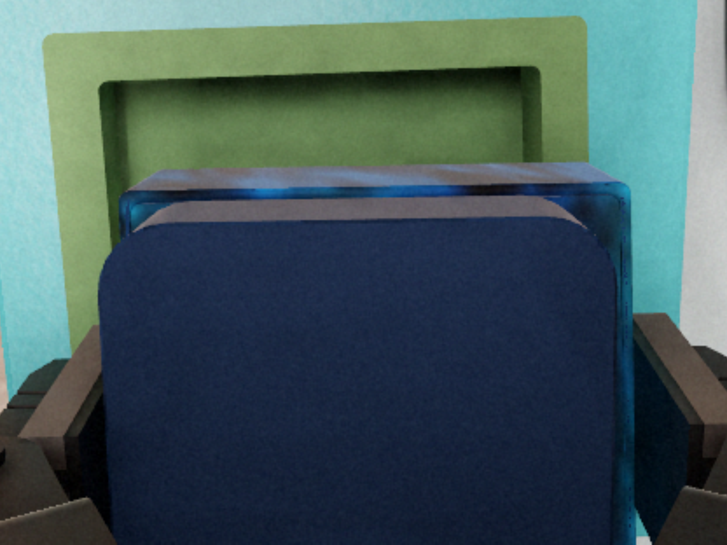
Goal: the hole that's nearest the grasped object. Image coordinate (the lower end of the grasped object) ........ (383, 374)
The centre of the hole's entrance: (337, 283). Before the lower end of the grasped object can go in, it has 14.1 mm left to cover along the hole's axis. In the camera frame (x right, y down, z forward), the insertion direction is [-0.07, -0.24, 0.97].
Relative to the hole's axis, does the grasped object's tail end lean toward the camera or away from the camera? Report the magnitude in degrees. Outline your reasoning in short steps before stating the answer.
Leading end at (383, 374)
30 mm back along its center line: (387, 449)
If it were straight, that would be at (405, 469)
The difference has a component of 22.1 px toward the camera
At about 7.25 px/mm, that's 22.1 / 7.25 = 3.0 mm
Its tail end leans asin(3.0 / 30) = 6° that way, so its leading end points away from the camera
Answer: Toward, 6°
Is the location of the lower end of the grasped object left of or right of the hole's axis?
Right
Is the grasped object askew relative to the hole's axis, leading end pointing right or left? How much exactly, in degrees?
Right, 3°
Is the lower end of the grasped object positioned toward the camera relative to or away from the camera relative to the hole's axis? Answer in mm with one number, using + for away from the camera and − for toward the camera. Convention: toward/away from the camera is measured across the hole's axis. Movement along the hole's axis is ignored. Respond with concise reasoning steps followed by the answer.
Leading end at (383, 374), hole at (337, 283)
Gap along the axis ≈ 14.1 mm
Pushed straight in, it lands at (376, 341)
Its miss has a component of 64.4 px away from the camera
Scale that way ≈ 5.74 px/mm
Offset = 64.4 / 5.74 = 11.2 mm
Answer: 11.2
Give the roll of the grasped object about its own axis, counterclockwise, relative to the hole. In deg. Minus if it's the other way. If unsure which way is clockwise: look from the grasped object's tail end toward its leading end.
-1
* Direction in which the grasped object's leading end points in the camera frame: [0.00, -0.16, 0.99]
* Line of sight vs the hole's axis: 18°
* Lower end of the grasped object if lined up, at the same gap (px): (341, 312)
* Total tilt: 7°
